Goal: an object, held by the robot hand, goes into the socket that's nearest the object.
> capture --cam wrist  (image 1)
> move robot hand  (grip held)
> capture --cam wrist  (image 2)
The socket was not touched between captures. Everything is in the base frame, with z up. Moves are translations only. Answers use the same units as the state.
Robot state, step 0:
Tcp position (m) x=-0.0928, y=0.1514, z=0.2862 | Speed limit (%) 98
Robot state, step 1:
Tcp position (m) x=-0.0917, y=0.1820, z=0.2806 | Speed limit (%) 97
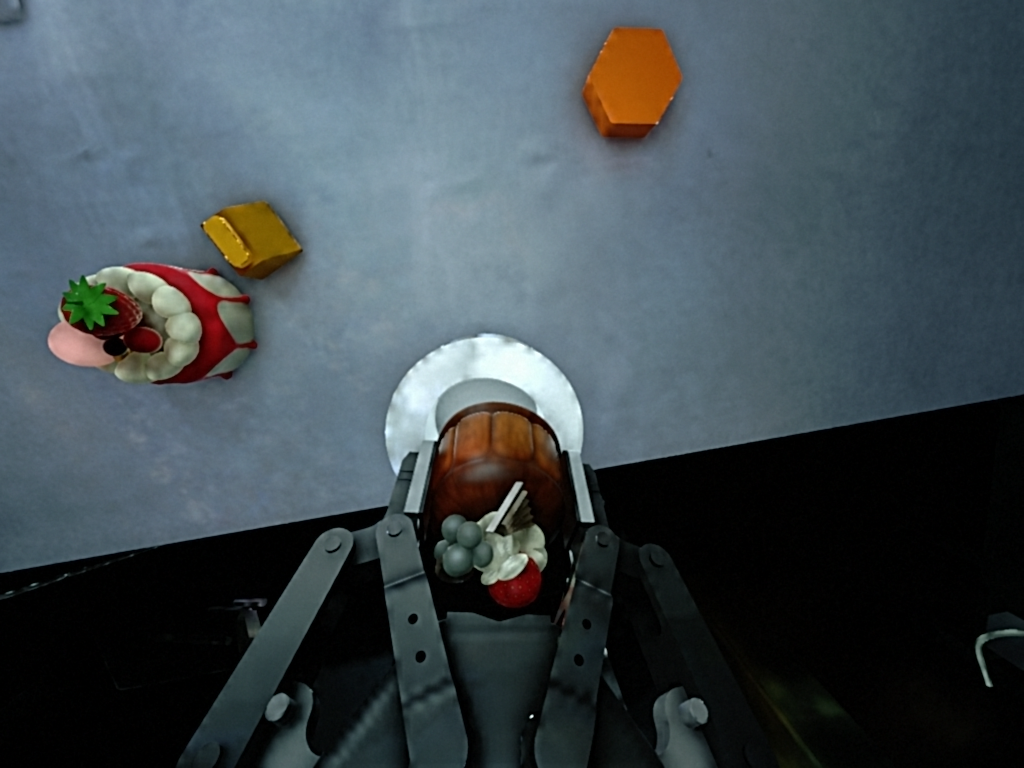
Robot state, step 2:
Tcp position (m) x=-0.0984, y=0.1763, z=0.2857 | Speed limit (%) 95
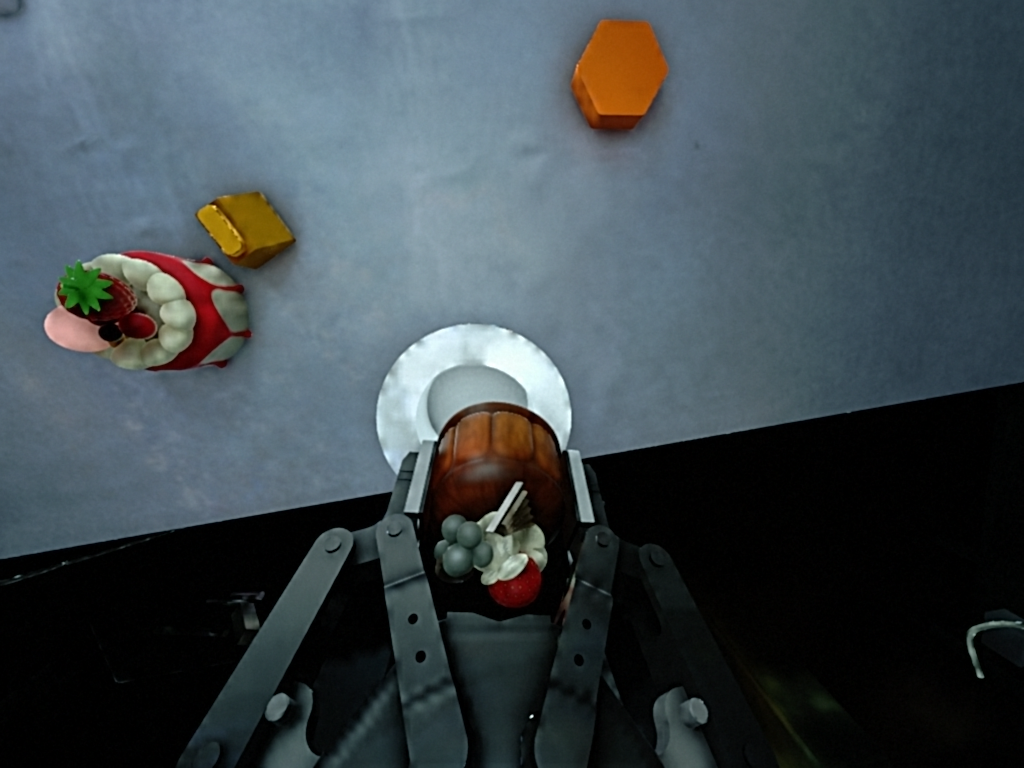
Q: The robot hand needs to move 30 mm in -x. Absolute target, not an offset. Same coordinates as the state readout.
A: x=-0.1284, y=0.1763, z=0.2857
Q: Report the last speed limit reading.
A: 95%
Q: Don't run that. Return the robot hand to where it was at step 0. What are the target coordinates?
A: x=-0.0928, y=0.1514, z=0.2862
